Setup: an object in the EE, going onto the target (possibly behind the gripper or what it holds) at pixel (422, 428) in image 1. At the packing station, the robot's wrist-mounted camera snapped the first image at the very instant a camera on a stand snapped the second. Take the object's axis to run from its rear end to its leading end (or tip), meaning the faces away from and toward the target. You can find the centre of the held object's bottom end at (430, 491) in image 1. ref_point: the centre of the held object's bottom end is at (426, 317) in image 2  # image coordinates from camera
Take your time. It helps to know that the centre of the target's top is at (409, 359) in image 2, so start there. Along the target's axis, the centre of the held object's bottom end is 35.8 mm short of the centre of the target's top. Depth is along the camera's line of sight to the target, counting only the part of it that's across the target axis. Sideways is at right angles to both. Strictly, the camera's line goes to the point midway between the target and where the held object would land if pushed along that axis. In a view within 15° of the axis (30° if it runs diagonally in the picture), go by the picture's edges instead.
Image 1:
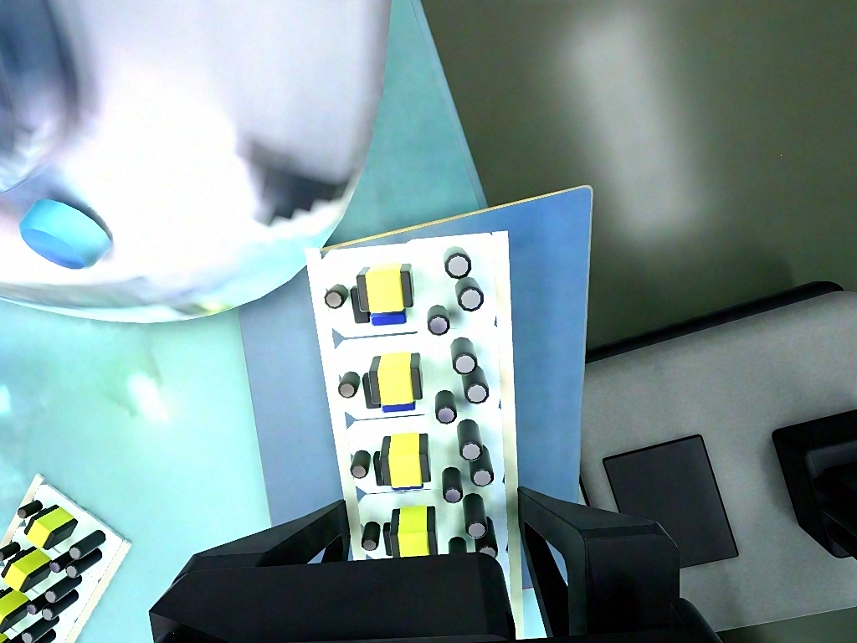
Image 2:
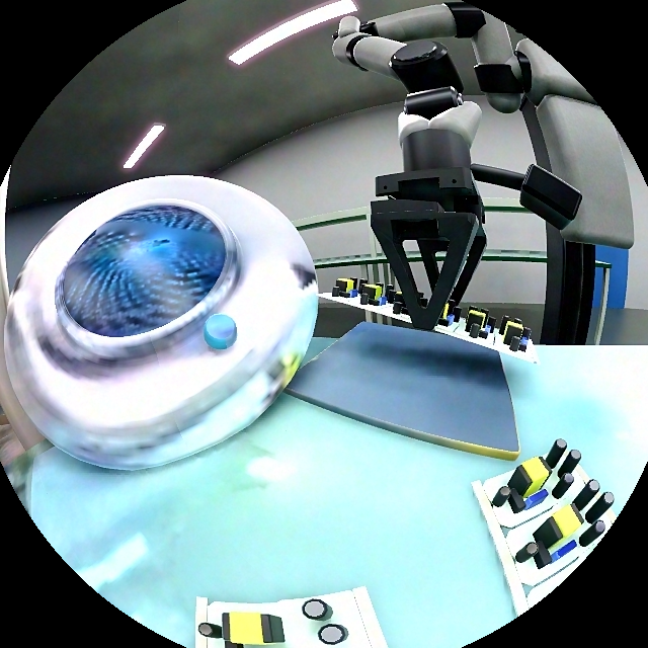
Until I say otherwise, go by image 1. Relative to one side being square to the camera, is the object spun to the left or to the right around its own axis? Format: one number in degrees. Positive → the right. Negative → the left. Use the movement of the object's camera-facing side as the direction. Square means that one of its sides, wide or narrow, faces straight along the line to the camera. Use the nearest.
-4
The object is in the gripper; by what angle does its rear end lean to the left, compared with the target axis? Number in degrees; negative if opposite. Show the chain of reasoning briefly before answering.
Leading end at (430, 491)
10 mm back along its center line: (431, 508)
If it were straight, that would be at (426, 504)
The difference has a component of 6.1 px to the right
At about 2.9 px/mm, that's 6.1 / 2.9 = 2.1 mm
Its rear end leans asin(2.1 / 10) = 12° that way, so its leading end points to the left
=> -12
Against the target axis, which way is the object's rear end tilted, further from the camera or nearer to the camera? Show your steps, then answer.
Leading end at (430, 491)
10 mm back along its center line: (431, 508)
If it were straight, that would be at (426, 504)
The difference has a component of 2.6 px further from the camera
At about 2.67 px/mm, that's 2.6 / 2.67 = 1.0 mm
Its rear end leans asin(1.0 / 10) = 6° that way, so its leading end points nearer to the camera
=> further
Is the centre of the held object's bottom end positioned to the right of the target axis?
yes
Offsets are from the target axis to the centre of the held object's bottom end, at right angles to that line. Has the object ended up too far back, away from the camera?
Yes
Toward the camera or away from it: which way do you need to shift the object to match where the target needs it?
Toward
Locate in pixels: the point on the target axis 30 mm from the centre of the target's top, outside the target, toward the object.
(409, 454)
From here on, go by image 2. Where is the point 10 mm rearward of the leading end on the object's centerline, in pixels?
(428, 305)
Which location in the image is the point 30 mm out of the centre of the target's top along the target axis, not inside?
(409, 326)
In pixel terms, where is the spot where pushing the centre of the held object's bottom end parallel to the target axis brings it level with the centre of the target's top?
(425, 357)
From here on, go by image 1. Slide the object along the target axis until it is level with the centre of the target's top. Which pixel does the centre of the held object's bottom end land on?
(443, 454)
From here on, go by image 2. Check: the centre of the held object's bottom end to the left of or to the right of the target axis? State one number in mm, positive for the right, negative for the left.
14.0
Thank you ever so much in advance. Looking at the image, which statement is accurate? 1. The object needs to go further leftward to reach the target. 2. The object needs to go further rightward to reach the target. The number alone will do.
1
